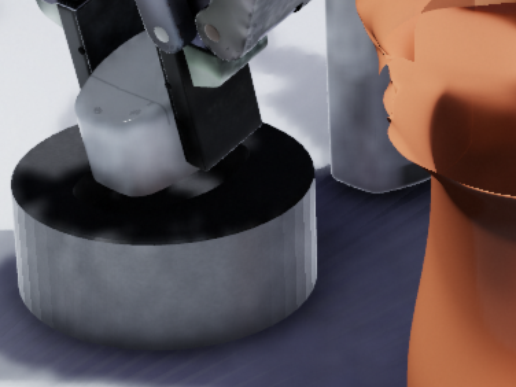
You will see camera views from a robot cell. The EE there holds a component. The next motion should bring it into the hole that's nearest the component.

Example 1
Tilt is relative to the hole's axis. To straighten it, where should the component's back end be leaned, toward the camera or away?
It should be leaned away from the camera.

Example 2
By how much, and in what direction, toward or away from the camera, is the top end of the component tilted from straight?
13° toward the camera

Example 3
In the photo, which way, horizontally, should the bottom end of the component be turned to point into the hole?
Left

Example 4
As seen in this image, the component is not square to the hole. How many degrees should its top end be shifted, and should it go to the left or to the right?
9 degrees, to the right

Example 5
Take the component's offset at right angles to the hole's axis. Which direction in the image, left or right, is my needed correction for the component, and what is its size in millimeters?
Left, 3 mm
